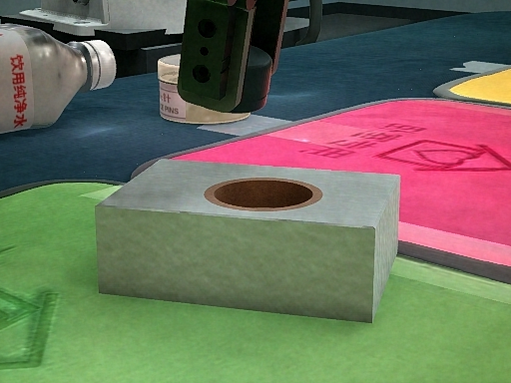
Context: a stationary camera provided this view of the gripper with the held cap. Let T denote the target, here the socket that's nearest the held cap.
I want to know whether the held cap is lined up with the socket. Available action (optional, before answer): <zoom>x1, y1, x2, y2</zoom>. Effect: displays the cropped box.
<zoom>120, 10, 370, 260</zoom>
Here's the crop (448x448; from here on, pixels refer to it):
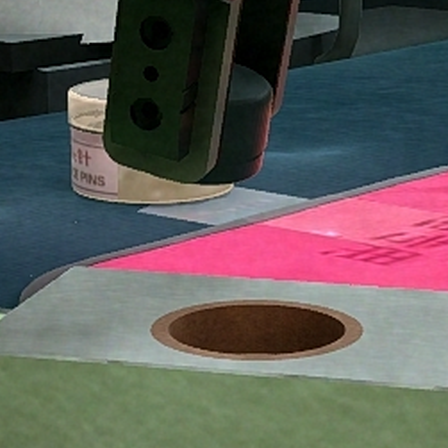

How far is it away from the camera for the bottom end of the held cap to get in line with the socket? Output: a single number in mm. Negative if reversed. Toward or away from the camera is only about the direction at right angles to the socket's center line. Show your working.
Bottom at [189, 158], socket at [256, 328]
Gap along the axis ≈ 30.3 mm
Pushed straight in, it lands at [190, 302]
Its miss has a component of 26.6 px farther from the camera
Scale that way ≈ 1.37 px/mm
Offset = 26.6 / 1.37 = 19.4 mm
=> -19.4

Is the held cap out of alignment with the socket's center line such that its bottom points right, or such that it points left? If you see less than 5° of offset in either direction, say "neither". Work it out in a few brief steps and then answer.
Bottom at [189, 158]
10 mm back along its center line: [196, 112]
If it were straight, that would be at [189, 109]
The difference has a component of 7.2 px right
At about 4.97 px/mm, that's 7.2 / 4.97 = 1.4 mm
Its back end leans asin(1.4 / 10) = 8° that way, so its bottom points left
=> Left

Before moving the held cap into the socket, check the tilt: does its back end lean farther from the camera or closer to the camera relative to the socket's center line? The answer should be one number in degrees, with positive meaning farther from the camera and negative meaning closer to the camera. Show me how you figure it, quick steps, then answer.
If it were straight, the held cap would be seen about 79° from end-on
It's seen about 68° from end-on
Its back end leans 79 - 68 = 11° closer to the camera, so its bottom points farther from the camera
=> -11

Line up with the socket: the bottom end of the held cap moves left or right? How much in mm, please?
Right, 13.3 mm

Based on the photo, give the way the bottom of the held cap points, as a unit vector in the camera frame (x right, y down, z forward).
[-0.15, 0.88, 0.45]
